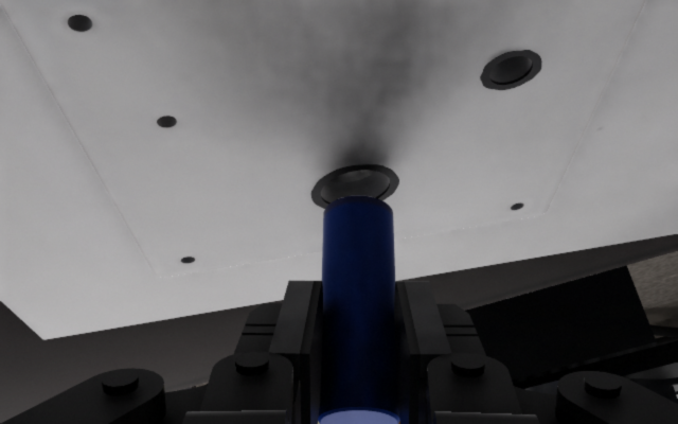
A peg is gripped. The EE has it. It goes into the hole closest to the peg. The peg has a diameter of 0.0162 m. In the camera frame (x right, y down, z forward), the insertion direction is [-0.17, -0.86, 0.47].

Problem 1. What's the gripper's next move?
Tilt the peg's tail end 9.9 deg right and 5.5 deg away from the camera, pivoting on its leading end. Move the peg 0.6 mm right and 4.2 mm away from the camera. Then push it straight in.
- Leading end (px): x=358, y=213
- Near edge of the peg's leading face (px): x=354, y=193
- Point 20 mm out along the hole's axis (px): x=371, y=263
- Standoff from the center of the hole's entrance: 8.9 mm
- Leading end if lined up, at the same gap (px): x=362, y=221
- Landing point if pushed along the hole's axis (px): x=351, y=181
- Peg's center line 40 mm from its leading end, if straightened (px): x=393, y=380
